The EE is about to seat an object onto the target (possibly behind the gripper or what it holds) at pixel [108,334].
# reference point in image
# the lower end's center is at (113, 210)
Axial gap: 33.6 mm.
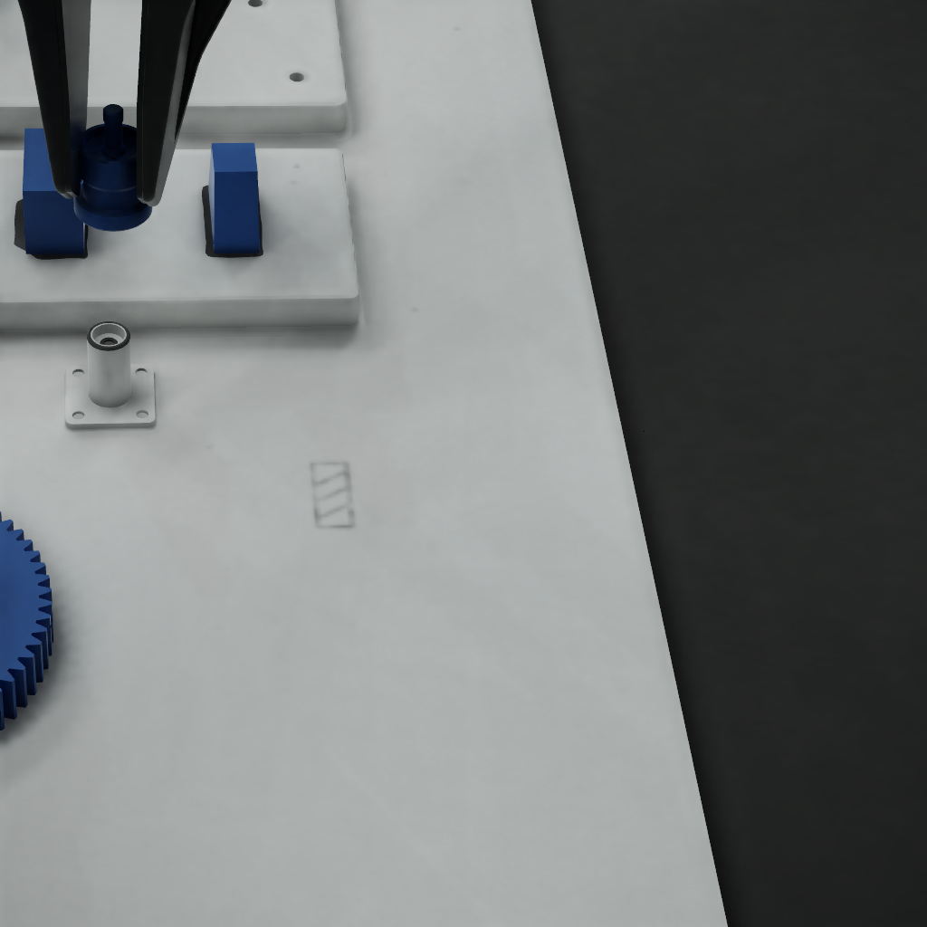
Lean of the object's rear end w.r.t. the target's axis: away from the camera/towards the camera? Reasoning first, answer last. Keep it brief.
Lower end at (113, 210)
20 mm back along its center line: (113, 118)
If it were straight, that would be at (111, 122)
The difference has a component of 4.1 px away from the camera
At about 3.35 px/mm, that's 4.1 / 3.35 = 1.2 mm
Its rear end leans asin(1.2 / 20) = 3° that way, so its lower end points towards the camera
Answer: Away

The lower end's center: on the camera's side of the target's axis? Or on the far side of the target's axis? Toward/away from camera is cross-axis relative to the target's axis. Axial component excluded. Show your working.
Lower end at (113, 210), target at (108, 334)
Gap along the axis ≈ 33.6 mm
Pushed straight on, it lands at (116, 347)
Its miss has a component of 13.6 px towards the camera
Scale that way ≈ 3.41 px/mm
Offset = 13.6 / 3.41 = 4.0 mm
Answer: Camera's side

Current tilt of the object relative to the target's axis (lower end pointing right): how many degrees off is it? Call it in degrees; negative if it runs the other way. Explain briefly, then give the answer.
Lower end at (113, 210)
20 mm back along its center line: (113, 118)
If it were straight, that would be at (111, 122)
The difference has a component of 1.9 px right
At about 5.63 px/mm, that's 1.9 / 5.63 = 0.3 mm
Its rear end leans asin(0.3 / 20) = 1° that way, so its lower end points left
Answer: -1

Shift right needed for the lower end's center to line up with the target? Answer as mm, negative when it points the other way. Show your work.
Lower end at (113, 210), target at (108, 334)
Gap along the axis ≈ 33.6 mm
Pushed straight on, it lands at (116, 347)
Its miss has a component of 7.8 px right
Scale that way ≈ 5.22 px/mm
Offset = 7.8 / 5.22 = 1.5 mm
Answer: -1.5
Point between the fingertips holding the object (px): (111, 198)
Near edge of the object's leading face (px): (114, 232)
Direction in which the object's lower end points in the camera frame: [-0.08, 0.76, 0.64]
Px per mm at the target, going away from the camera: 3.4
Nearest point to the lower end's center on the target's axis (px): (104, 197)
